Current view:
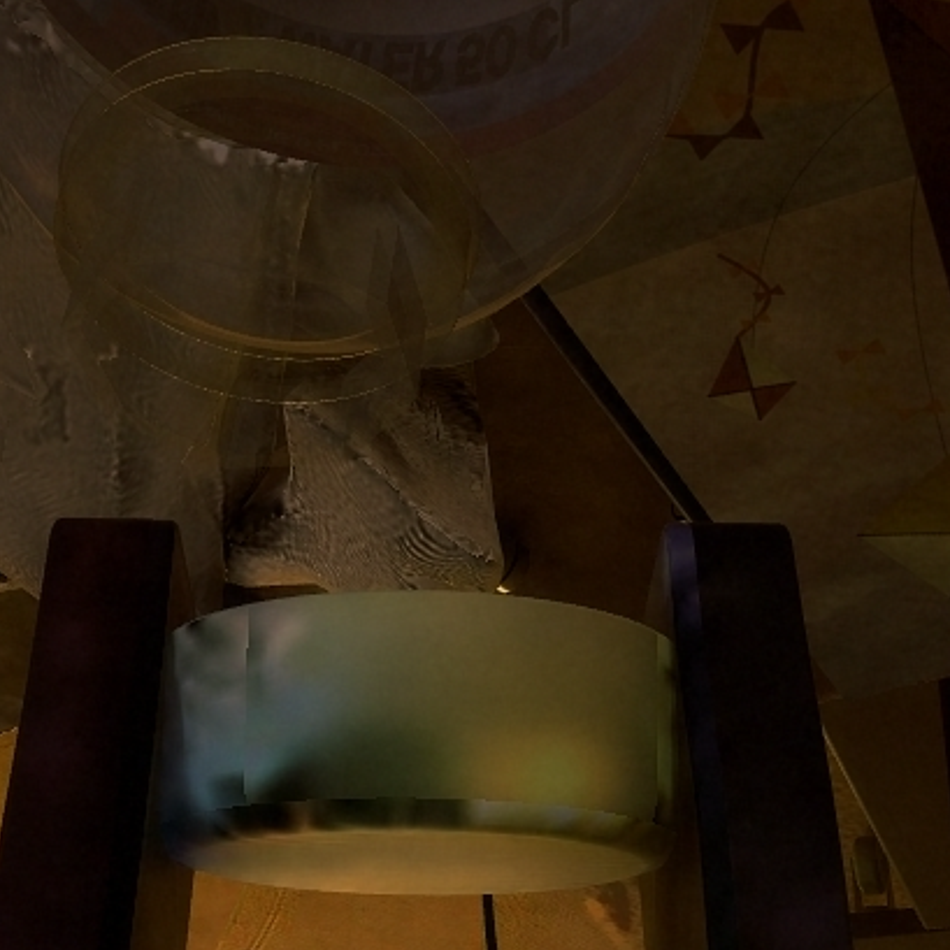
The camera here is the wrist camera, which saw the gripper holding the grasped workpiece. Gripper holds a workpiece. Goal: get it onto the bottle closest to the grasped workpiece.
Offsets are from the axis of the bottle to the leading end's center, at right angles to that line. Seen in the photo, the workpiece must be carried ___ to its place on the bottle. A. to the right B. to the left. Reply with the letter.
B
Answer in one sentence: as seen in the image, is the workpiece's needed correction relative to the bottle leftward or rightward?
Its needed correction is leftward.
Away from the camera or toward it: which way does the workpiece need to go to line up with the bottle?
away
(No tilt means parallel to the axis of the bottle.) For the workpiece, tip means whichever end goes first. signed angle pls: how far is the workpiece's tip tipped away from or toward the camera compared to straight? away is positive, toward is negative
-16°
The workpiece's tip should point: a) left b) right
b
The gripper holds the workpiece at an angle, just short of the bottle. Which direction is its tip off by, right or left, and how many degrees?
Left, 7 degrees
